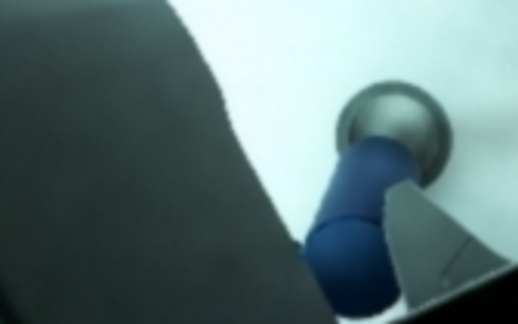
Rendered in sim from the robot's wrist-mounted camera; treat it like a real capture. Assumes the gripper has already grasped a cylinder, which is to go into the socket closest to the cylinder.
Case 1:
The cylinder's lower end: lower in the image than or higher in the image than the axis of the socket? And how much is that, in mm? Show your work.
Leading end at (377, 176), socket at (393, 139)
Gap along the axis ≈ 3.0 mm
Pushed straight in, it lands at (379, 172)
Its miss has a component of 34.0 px down in the image
Scale that way ≈ 5.14 px/mm
Offset = 34.0 / 5.14 = 6.6 mm
=> Lower, 6.6 mm
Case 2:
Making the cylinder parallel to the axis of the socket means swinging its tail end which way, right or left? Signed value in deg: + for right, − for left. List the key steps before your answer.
Leading end at (377, 176)
30 mm back along its center line: (364, 227)
If it were straight, that would be at (352, 221)
The difference has a component of 12.0 px right
At about 6.14 px/mm, that's 12.0 / 6.14 = 2.0 mm
Its tail end leans asin(2.0 / 30) = 4° that way, so its leading end points left
=> -4
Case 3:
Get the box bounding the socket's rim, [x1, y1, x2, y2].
[348, 94, 438, 183]
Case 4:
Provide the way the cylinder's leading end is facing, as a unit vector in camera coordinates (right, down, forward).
[0.12, -0.26, 0.96]
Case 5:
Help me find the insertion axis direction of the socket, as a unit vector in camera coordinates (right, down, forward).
[0.19, -0.23, 0.96]
